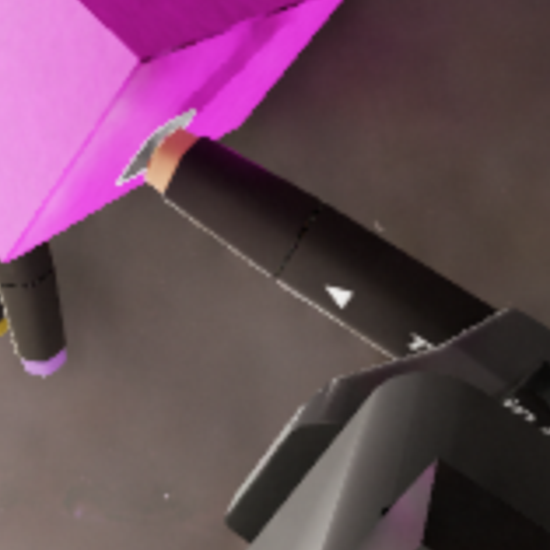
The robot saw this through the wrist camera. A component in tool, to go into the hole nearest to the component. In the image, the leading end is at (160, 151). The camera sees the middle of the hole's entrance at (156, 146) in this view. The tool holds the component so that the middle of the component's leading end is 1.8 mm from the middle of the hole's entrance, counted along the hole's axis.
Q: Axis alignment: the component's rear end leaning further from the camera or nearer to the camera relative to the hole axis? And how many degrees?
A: 0°

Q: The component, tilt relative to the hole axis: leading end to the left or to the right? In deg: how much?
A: 12° left

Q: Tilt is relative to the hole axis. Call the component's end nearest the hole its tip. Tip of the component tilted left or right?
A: Left

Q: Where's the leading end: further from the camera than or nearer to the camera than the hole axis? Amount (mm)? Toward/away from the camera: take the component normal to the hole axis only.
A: Unclear from this view: probably between 12 mm nearer and 2 mm further. I'd look again from closer, or from another side.
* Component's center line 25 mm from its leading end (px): (274, 224)
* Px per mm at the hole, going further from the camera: 1.1
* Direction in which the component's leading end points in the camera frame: [-0.82, -0.52, 0.23]
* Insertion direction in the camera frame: [-0.69, -0.68, 0.23]
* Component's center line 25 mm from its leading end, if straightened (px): (256, 247)
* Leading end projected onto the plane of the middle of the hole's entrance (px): (153, 144)
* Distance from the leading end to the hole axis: 3 mm
